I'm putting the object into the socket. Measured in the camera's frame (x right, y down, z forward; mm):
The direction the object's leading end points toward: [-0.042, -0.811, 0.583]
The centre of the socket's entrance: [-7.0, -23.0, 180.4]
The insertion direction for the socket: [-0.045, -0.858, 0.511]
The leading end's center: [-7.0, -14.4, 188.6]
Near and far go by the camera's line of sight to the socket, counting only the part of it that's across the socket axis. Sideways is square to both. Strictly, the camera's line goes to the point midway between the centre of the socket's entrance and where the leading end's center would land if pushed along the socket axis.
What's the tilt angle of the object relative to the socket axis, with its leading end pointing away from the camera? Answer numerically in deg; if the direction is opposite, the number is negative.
5
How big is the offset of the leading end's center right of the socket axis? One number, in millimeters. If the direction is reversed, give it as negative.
0.1
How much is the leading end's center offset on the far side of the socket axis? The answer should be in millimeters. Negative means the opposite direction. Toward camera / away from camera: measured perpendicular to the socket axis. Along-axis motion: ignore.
11.5
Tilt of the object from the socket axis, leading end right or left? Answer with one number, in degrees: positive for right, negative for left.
0
